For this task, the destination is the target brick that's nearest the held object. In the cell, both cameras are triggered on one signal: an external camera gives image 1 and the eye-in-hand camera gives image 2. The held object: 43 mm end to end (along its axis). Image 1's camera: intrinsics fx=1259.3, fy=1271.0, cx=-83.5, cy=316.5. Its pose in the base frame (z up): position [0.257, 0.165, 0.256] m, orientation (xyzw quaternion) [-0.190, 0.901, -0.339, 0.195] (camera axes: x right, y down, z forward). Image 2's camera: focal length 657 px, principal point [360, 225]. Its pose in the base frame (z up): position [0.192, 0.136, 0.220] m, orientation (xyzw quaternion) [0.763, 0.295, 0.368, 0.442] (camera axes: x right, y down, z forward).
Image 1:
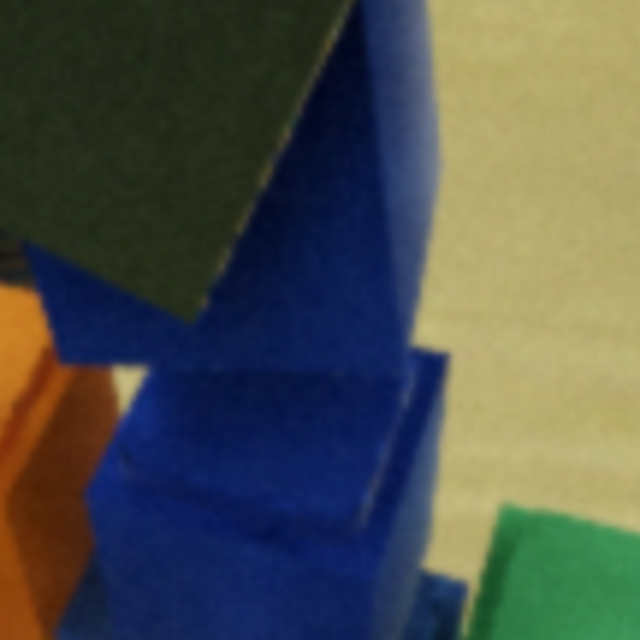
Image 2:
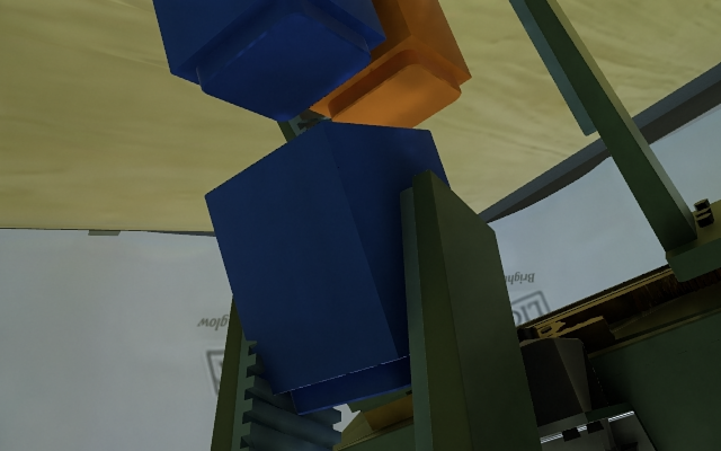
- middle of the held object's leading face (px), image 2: [319, 161]
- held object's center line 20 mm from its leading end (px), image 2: [351, 260]
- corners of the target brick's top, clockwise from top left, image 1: [193, 286], [425, 335], [356, 528], [106, 456]
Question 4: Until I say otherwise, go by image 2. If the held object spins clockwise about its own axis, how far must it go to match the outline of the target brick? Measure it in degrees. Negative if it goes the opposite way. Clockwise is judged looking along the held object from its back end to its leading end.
8
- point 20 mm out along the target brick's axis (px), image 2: [317, 160]
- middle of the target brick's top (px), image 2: [289, 74]
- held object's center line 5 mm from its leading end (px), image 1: [247, 224]
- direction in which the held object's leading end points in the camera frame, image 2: [-0.31, -0.94, 0.16]
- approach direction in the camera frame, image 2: [-0.30, -0.89, 0.34]
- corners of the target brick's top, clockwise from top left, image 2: [193, 91], [296, 8], [379, 59], [284, 126]
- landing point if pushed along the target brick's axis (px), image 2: [291, 75]
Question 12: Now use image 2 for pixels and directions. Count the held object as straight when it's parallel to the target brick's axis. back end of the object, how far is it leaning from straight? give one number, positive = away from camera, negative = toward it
+11°
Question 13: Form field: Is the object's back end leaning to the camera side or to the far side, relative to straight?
The back end leans 11° to the far side.
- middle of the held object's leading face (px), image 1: [255, 265]
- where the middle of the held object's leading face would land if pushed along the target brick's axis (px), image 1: [262, 394]
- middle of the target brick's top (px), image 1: [267, 395]
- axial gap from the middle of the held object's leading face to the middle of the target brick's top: 20.0 mm
